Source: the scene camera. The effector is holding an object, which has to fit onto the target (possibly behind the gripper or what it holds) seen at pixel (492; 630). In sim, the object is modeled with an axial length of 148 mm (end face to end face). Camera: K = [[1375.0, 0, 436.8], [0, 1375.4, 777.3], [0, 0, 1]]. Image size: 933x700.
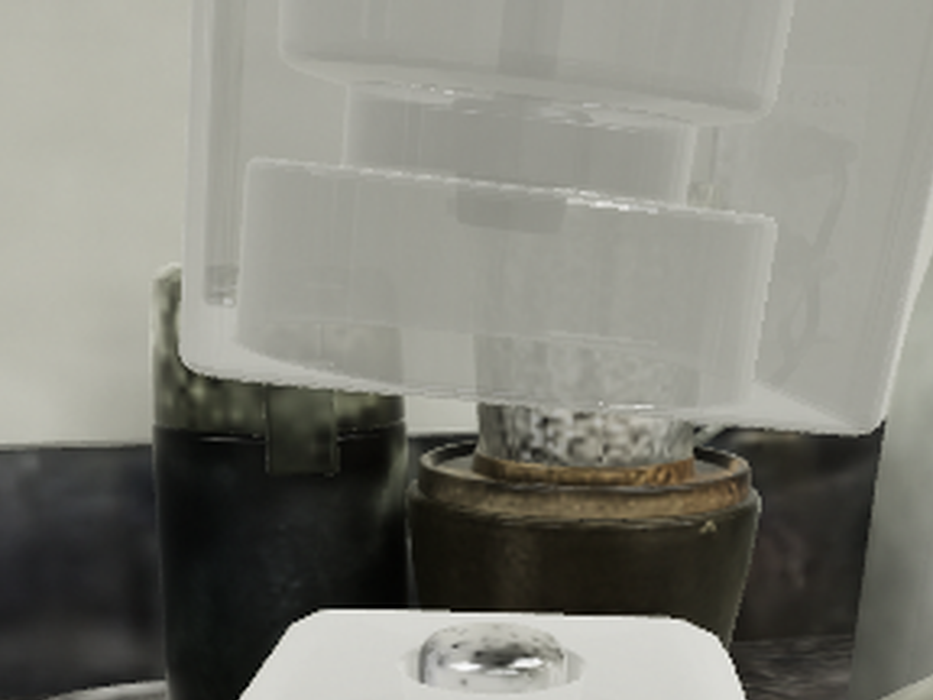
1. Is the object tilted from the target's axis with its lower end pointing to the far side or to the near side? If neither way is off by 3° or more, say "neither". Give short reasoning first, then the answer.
If it were straight, the object would be seen about 85° from end-on
It's seen about 84° from end-on
Its upper end leans 85 - 84 = 1° to the near side, so its lower end points to the far side
Answer: neither
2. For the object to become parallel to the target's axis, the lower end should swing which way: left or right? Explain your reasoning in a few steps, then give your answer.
Lower end at (492, 362)
20 mm back along its center line: (525, 81)
If it were straight, that would be at (497, 80)
The difference has a component of 27.6 px right
At about 13.58 px/mm, that's 27.6 / 13.58 = 2.0 mm
Its upper end leans asin(2.0 / 20) = 6° that way, so its lower end points left
Answer: right
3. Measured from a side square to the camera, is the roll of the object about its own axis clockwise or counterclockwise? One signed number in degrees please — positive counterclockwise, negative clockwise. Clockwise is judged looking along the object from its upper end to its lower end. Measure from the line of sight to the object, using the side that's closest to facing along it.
10
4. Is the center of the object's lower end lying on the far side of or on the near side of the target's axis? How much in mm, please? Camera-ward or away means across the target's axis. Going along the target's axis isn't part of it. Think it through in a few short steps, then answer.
Lower end at (492, 362), target at (492, 630)
Gap along the axis ≈ 22.2 mm
Pushed straight on, it lands at (487, 632)
Its miss has a component of 2.4 px to the near side
Scale that way ≈ 3.23 px/mm
Offset = 2.4 / 3.23 = 0.7 mm
Answer: 0.7 mm to the near side
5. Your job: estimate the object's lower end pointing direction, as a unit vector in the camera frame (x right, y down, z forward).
[-0.11, 0.91, 0.40]
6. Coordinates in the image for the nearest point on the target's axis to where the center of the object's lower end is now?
(498, 361)
